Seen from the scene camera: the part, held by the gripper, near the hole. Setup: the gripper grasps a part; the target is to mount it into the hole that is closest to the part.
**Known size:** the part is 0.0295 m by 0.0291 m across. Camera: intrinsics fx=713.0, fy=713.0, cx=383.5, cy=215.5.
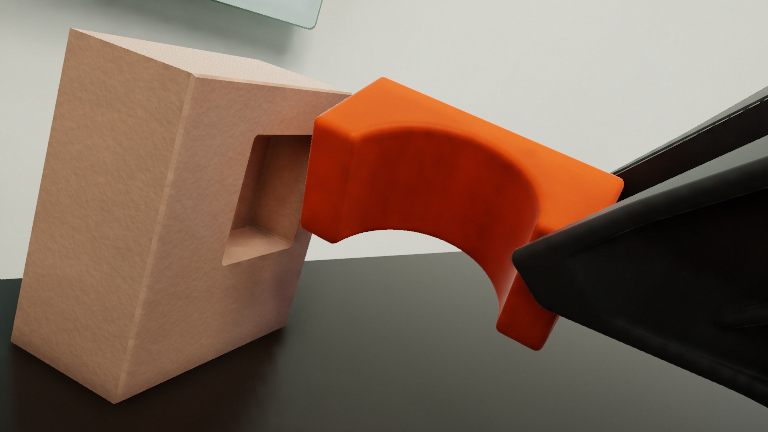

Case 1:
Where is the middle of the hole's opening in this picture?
(275, 196)
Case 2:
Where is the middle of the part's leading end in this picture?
(339, 149)
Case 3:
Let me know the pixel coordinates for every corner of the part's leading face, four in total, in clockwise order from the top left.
(311, 116), (382, 73), (361, 175), (296, 228)
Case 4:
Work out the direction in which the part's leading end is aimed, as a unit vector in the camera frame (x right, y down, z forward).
[-0.85, -0.43, 0.30]
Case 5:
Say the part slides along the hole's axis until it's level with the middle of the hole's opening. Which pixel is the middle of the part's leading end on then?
(302, 135)
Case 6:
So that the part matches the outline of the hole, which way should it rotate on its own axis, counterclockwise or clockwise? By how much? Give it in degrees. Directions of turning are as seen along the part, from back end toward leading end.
clockwise, 23.0°
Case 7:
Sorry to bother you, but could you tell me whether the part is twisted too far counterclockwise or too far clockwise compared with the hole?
Counterclockwise
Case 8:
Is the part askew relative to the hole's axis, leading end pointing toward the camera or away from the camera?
toward
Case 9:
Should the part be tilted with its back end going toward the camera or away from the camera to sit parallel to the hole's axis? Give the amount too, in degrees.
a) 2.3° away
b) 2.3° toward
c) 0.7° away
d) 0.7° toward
b
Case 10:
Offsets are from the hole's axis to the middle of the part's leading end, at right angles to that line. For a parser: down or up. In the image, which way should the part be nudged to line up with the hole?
down
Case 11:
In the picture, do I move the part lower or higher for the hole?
Move it lower in the picture.
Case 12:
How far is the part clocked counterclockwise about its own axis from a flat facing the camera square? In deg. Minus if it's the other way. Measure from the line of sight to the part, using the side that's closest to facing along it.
+35.3
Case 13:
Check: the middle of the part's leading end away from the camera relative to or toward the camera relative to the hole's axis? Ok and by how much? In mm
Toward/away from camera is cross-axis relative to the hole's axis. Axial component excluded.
away, 1.4 mm
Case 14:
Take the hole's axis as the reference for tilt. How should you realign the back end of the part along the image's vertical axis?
Tilt it up
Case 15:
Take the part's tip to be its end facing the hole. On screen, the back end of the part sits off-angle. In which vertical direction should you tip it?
Up
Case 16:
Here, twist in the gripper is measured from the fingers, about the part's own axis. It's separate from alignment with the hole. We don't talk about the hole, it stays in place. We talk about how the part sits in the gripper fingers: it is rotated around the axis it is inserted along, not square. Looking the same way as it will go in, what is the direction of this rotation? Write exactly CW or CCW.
CCW
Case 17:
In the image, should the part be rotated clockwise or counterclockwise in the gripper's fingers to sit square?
clockwise
